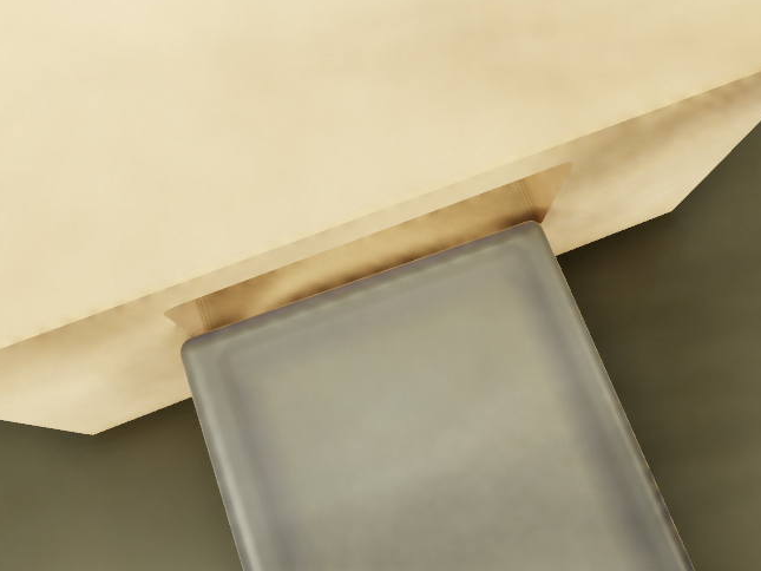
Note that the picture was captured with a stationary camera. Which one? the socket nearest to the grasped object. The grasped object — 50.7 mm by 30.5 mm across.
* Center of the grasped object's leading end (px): (357, 300)
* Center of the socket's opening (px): (379, 262)
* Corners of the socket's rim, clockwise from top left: (159, 312), (576, 158), (540, 225), (212, 350)
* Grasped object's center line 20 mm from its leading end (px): (406, 435)
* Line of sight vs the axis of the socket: 78°
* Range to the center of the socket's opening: 12.9 cm
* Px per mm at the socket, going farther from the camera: 1.6
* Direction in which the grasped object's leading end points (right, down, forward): [-0.37, -0.87, 0.32]
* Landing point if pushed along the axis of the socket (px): (353, 288)
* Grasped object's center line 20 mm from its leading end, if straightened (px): (406, 435)
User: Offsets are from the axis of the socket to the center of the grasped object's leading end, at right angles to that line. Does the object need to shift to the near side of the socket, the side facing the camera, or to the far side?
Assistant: near
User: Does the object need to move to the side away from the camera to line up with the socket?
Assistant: No
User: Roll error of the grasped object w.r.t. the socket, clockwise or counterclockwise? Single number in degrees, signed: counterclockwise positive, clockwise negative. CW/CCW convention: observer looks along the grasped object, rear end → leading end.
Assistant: -9
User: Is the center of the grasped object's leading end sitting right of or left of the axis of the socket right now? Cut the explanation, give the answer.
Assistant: Left
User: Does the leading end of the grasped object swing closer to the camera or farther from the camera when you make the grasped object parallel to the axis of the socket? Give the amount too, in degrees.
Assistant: 0°
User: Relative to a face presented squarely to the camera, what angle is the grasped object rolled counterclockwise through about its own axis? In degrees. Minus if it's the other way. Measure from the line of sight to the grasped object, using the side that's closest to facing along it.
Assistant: -10
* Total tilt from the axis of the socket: 0°
